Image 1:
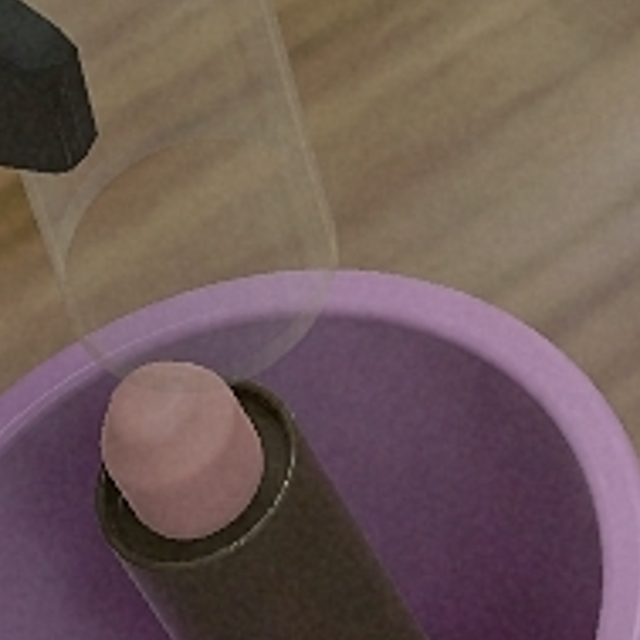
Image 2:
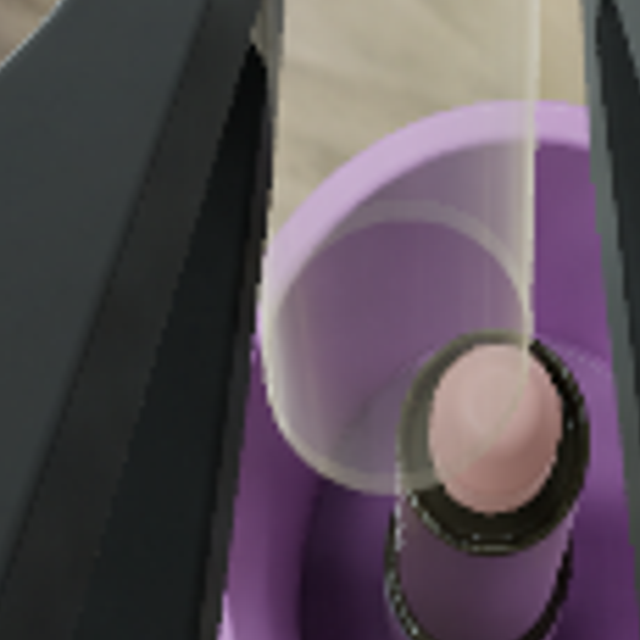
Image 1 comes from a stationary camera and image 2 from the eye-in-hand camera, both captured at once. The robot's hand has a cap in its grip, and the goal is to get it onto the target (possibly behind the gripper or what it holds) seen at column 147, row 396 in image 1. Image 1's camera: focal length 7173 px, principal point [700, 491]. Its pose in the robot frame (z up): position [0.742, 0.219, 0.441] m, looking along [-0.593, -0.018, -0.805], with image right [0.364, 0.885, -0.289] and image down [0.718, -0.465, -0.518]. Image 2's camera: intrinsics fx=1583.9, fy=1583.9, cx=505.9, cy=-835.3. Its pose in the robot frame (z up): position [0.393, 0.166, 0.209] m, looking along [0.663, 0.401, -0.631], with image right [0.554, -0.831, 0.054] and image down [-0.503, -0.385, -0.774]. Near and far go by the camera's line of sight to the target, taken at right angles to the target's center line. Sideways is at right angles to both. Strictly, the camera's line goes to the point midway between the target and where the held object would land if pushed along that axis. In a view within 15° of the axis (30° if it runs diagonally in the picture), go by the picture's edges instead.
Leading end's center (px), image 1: [200, 264]
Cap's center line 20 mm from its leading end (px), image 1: [153, 119]
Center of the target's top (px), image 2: [498, 403]
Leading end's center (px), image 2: [398, 347]
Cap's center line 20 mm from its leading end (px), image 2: [397, 191]
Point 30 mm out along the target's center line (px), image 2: [520, 278]
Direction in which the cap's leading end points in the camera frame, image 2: [-0.03, 0.89, 0.45]
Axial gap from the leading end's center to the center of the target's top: 6.6 mm
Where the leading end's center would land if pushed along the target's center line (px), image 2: [397, 372]
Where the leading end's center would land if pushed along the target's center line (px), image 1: [232, 315]
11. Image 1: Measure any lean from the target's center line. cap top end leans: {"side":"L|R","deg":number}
{"side":"R","deg":7}
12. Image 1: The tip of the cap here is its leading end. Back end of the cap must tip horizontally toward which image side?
Left
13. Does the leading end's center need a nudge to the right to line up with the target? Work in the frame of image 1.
No
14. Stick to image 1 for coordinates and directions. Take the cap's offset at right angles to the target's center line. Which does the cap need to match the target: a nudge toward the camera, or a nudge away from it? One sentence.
It needs a nudge toward the camera.
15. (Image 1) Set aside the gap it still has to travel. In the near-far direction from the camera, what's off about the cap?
It's too far from the camera.
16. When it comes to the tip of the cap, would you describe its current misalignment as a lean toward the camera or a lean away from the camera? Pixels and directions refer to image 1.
Away
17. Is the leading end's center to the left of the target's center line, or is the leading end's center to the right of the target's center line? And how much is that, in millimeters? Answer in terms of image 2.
8.0 mm left
